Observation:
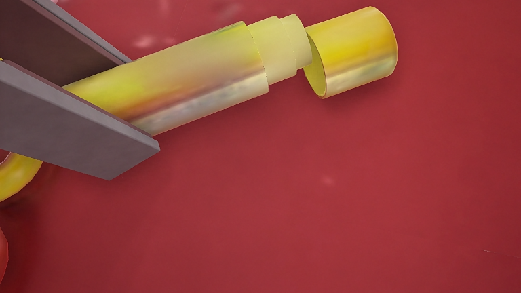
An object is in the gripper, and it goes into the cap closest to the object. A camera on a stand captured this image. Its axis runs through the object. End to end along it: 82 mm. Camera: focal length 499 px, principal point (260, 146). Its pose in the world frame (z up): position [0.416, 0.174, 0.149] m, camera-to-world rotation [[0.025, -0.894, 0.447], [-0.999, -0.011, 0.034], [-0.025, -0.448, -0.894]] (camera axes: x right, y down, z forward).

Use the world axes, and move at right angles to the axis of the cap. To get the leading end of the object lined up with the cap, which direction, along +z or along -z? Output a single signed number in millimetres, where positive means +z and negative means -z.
-7
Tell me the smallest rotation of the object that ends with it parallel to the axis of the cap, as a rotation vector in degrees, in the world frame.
[3, 1, 0]
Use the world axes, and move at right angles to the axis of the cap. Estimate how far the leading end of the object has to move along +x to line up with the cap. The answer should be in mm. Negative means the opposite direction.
-6
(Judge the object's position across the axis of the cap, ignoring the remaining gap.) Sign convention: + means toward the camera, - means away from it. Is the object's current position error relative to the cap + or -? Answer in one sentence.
The error is +.
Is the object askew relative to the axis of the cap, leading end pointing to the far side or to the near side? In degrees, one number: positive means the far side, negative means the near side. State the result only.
-3
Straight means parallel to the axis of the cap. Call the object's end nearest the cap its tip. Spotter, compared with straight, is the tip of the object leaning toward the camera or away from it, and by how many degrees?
Toward the camera, 3°
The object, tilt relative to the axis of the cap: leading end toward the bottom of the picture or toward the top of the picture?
Up
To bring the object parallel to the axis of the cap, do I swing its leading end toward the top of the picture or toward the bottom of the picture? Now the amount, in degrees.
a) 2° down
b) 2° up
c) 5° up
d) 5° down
a
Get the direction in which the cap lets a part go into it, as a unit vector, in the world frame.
[0.39, -0.92, 0.00]
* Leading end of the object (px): (301, 39)
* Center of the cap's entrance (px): (311, 64)
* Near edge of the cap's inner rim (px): (321, 61)
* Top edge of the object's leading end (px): (292, 13)
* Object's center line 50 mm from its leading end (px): (156, 94)
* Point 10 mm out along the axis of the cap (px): (283, 73)
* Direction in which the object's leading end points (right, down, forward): [0.93, -0.36, 0.08]
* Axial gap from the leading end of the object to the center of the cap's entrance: 1 mm
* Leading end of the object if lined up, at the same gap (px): (308, 65)
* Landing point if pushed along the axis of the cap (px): (305, 38)
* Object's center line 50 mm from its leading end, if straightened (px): (153, 88)
